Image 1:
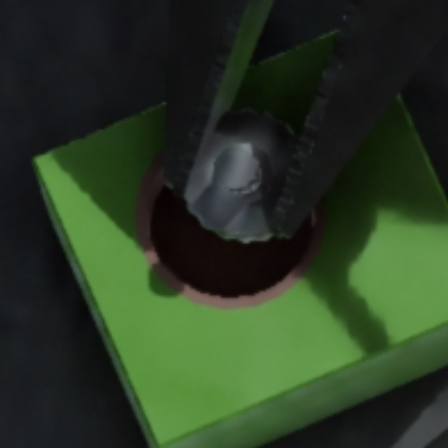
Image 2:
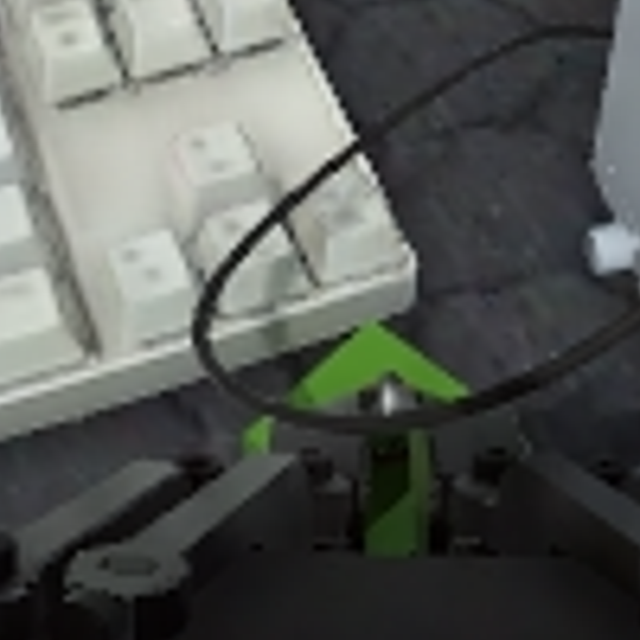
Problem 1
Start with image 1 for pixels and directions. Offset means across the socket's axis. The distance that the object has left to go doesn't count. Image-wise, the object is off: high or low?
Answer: High
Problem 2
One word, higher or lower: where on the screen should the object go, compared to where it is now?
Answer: lower
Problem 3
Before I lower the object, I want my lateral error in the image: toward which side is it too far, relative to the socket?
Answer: The right.
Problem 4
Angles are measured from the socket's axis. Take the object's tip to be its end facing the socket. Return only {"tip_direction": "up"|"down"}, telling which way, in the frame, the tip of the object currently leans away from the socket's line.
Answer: {"tip_direction": "up"}
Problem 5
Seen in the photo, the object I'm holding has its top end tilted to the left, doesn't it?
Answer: Yes
